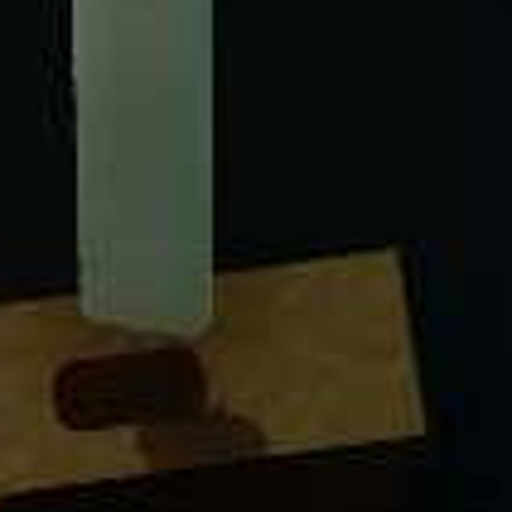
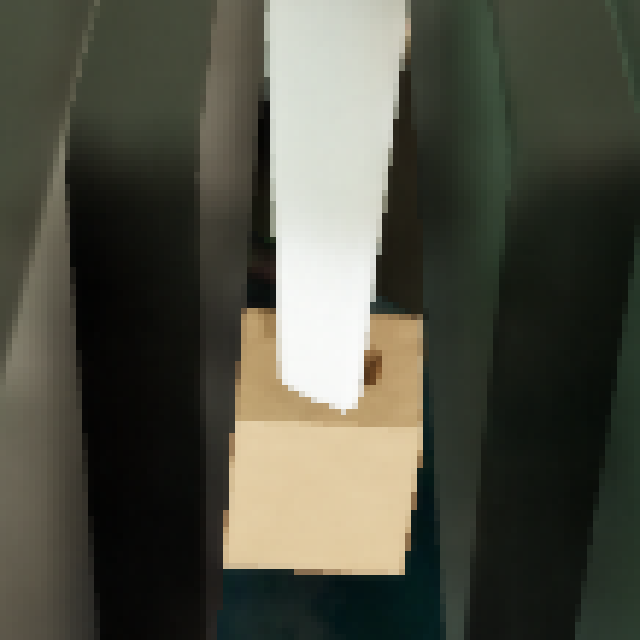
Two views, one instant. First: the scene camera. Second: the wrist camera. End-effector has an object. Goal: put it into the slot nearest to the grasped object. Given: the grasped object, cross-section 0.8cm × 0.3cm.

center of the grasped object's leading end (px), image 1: (146, 308)
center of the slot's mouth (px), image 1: (129, 389)
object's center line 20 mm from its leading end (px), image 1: (143, 137)
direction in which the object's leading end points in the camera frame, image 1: [0.03, 0.51, 0.86]
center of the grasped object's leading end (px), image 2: (319, 382)
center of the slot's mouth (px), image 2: (335, 363)
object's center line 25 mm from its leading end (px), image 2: (323, 305)
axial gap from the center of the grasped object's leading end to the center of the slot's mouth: 3.3 mm
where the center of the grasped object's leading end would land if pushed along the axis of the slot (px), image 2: (318, 400)
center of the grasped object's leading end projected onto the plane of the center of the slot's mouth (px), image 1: (144, 323)

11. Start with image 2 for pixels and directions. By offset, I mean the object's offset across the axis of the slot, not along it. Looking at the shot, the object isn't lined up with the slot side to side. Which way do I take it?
Right

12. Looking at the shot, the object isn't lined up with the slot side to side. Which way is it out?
Left

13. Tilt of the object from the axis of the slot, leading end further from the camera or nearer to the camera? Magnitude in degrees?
15 deg further

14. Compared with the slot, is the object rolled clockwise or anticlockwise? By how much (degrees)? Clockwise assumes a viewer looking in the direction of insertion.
20 deg clockwise

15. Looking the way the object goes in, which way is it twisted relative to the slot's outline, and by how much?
Clockwise, 20°

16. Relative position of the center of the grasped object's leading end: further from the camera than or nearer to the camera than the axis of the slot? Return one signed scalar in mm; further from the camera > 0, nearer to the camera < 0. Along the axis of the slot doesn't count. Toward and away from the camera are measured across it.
-4.1

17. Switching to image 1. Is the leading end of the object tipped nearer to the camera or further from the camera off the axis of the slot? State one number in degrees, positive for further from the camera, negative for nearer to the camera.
-15
